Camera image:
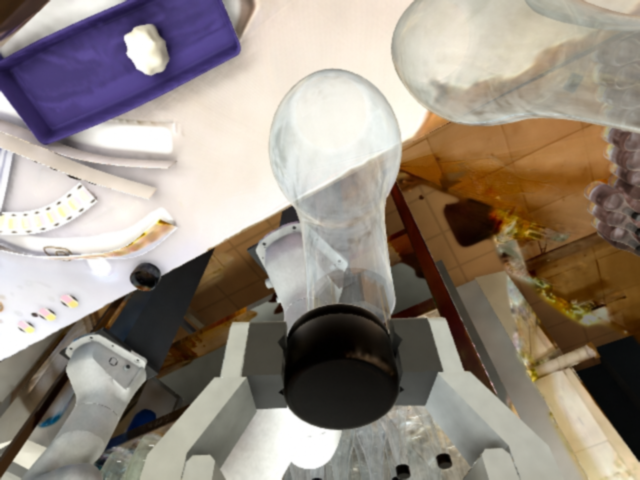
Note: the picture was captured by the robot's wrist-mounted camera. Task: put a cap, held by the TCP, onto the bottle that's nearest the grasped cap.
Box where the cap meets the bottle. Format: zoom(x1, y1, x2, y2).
zoom(250, 270, 440, 460)
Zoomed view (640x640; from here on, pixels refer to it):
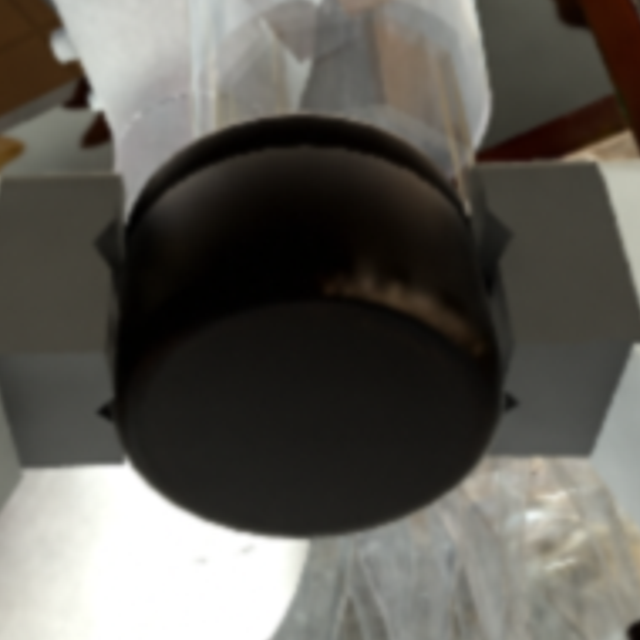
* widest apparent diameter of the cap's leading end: 346 px
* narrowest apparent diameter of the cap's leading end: 259 px
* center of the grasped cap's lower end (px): (296, 249)
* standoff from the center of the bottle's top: 4.6 mm
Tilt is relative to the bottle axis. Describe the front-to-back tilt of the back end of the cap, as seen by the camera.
Leaning toward the camera
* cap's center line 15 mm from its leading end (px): (306, 392)
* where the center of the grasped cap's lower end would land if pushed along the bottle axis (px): (294, 210)
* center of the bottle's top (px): (349, 207)
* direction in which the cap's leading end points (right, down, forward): [-0.01, -0.47, 0.88]
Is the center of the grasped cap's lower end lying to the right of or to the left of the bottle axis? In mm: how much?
left, 5.0 mm
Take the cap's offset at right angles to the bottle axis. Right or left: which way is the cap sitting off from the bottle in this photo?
left
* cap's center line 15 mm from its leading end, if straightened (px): (305, 400)
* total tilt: 4°
